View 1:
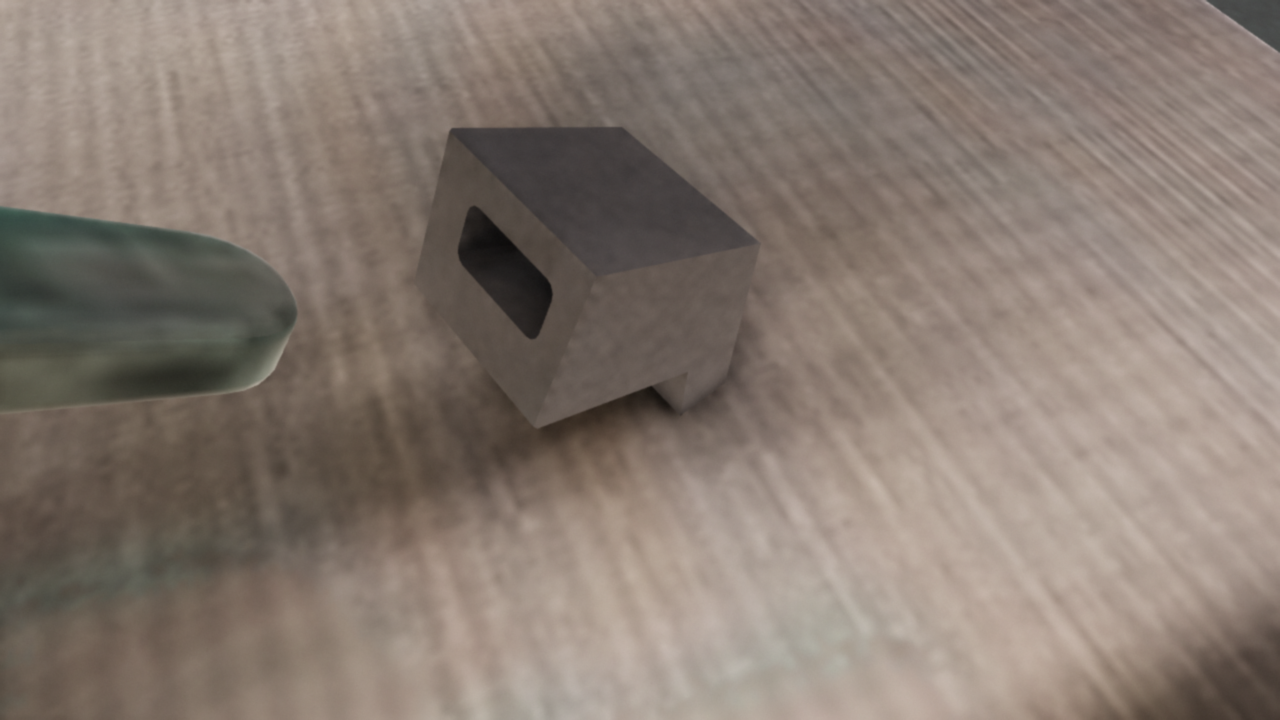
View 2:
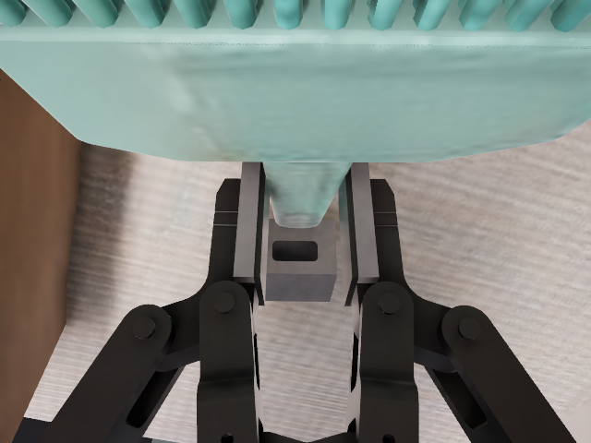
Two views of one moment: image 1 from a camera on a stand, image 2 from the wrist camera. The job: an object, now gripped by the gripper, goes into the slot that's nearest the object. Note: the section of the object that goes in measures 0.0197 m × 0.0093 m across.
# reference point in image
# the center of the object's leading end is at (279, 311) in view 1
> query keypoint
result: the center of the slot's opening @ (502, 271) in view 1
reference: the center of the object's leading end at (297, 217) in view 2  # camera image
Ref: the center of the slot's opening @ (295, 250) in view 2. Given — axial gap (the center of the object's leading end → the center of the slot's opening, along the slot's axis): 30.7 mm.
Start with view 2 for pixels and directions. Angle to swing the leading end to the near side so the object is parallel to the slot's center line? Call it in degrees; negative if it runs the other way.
16
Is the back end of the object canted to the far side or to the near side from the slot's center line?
near side
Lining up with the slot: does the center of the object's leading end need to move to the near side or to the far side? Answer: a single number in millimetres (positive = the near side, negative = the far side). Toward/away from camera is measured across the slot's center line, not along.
0
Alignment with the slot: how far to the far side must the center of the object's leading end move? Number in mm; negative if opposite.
0
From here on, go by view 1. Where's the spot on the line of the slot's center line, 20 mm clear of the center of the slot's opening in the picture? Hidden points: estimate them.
(369, 295)
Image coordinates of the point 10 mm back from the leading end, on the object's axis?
(182, 309)
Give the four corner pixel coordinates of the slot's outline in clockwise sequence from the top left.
(470, 199), (556, 288), (534, 345), (455, 257)
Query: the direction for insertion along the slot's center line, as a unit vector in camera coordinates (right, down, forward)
[0.68, -0.23, 0.70]
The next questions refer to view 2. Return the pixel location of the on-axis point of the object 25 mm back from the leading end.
(300, 201)
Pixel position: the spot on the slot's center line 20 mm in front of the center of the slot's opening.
(296, 230)
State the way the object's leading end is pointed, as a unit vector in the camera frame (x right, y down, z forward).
[-0.03, 0.22, 0.97]
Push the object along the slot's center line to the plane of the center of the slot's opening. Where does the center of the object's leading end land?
(295, 250)
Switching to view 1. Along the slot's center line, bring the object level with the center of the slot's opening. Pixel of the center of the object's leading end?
(502, 272)
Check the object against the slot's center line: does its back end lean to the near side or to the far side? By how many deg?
11 deg to the near side
